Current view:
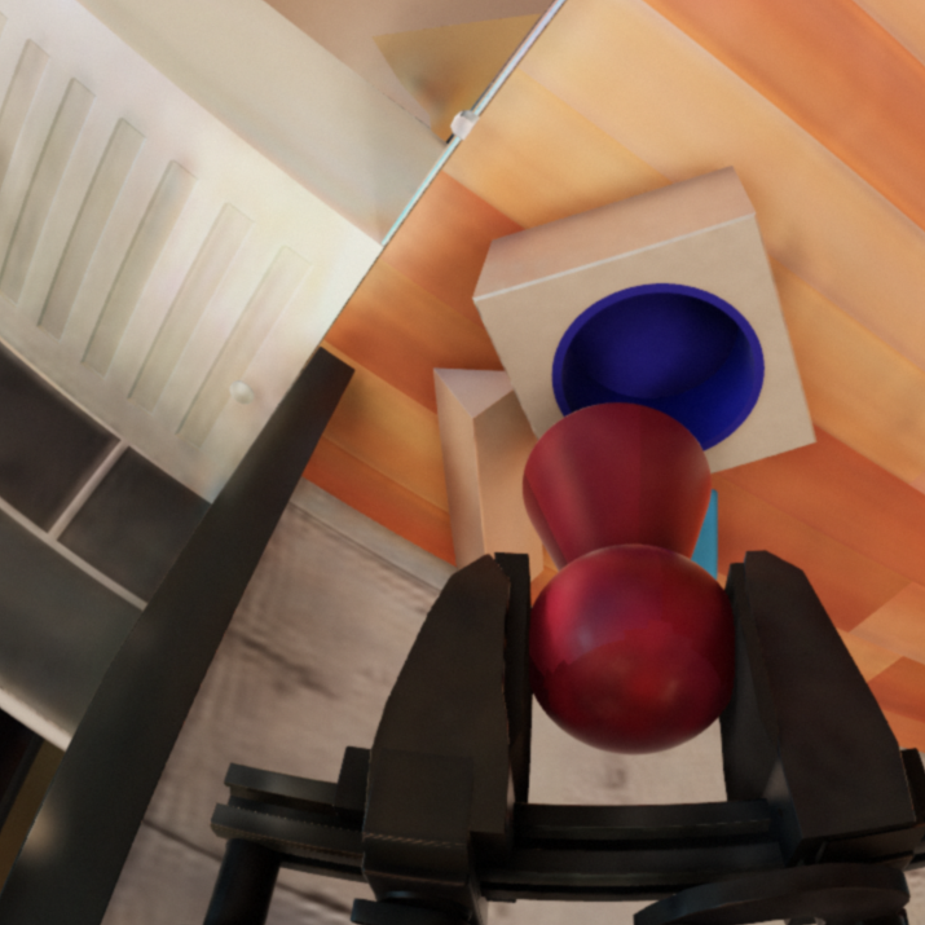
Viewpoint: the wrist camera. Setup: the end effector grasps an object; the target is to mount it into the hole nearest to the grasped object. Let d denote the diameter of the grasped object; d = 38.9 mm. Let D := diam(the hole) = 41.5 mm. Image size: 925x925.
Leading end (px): [616, 486]
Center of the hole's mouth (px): [658, 378]
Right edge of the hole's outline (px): [754, 371]
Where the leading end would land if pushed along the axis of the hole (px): [616, 441]
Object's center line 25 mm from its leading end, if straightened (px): [618, 572]
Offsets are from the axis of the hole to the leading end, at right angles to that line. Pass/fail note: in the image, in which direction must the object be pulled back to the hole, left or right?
Right
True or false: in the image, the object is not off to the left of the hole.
False
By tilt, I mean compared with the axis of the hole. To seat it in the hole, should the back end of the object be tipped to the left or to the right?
left
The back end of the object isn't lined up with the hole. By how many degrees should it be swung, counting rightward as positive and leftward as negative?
-2°
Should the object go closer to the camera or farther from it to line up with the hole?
Closer
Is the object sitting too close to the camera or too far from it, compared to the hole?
Too far
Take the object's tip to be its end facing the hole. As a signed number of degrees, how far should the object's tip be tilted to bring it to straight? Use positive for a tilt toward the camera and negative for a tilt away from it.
+14°
